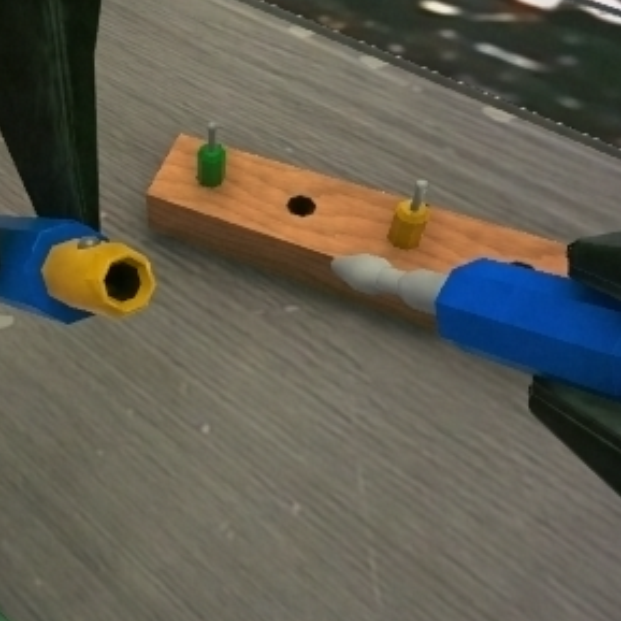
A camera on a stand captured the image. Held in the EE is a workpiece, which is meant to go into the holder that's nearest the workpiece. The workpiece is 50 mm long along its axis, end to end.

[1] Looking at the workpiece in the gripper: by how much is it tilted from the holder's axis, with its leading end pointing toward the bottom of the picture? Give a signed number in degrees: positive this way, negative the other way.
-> -8

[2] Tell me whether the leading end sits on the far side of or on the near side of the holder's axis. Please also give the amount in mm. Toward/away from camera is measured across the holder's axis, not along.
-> Far side, 6.2 mm

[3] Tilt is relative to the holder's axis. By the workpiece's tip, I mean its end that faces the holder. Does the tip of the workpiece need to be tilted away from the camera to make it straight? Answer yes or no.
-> yes

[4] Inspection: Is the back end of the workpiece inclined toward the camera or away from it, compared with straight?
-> The back end is inclined 3° away from the camera.

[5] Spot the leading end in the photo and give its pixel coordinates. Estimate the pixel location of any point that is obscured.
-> (335, 264)

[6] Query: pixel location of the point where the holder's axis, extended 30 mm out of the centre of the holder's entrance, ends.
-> (263, 312)

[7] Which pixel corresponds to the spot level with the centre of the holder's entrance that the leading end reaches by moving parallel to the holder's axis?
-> (168, 243)

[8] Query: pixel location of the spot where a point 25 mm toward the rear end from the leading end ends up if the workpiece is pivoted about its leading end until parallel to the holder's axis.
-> (549, 291)
